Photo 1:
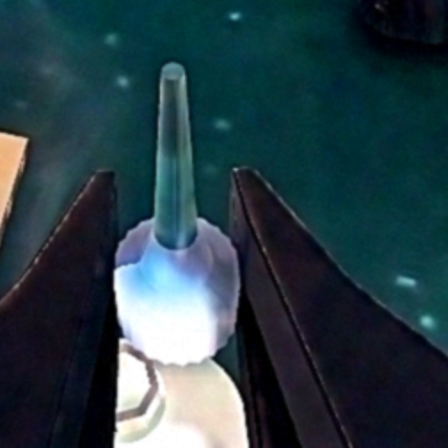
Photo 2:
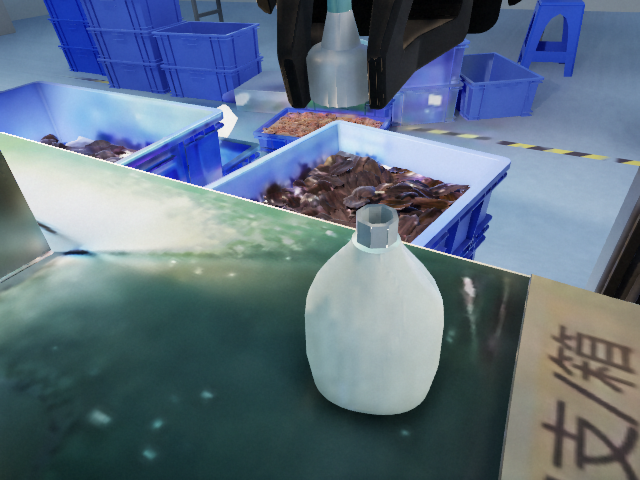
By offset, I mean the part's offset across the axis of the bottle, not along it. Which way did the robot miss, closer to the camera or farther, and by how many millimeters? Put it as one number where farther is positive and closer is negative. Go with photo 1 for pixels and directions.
-1 mm
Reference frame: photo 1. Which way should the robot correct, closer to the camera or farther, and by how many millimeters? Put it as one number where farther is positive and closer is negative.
+1 mm
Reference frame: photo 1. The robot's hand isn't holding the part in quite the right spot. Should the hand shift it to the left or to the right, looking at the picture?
It should shift it to the left.
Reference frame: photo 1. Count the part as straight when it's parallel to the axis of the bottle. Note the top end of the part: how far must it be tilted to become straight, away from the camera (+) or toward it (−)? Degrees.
-6°
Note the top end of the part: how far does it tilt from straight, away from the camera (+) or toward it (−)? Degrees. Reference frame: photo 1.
6°
